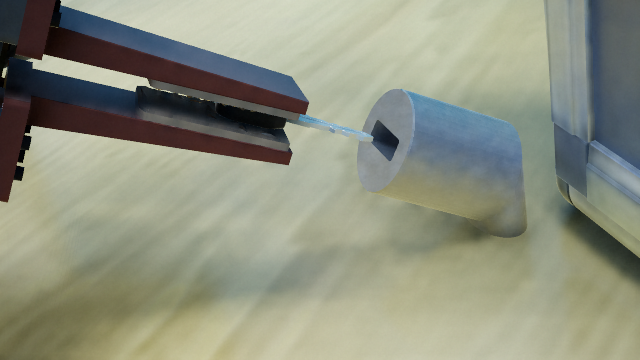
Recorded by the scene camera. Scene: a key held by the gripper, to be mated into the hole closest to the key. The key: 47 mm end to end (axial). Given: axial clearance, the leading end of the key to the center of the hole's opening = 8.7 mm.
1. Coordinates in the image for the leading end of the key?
(372, 139)
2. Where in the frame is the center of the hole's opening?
(383, 140)
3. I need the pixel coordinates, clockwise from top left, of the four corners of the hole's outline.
(377, 118), (399, 140), (390, 162), (368, 139)
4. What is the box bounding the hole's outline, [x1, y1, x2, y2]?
[368, 118, 399, 162]
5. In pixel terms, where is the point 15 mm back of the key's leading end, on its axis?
(320, 124)
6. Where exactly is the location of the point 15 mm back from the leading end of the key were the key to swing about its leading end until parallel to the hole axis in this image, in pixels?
(324, 125)
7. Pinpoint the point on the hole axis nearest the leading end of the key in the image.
(357, 132)
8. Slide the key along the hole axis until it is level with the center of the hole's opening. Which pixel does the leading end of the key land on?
(399, 146)
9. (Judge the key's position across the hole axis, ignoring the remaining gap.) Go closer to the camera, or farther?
Farther.
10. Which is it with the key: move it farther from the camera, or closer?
Move it farther from the camera, 10 mm.
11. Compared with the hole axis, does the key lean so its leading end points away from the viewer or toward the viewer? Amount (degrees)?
Toward, 15°
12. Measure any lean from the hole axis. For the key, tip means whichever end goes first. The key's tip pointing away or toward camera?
toward
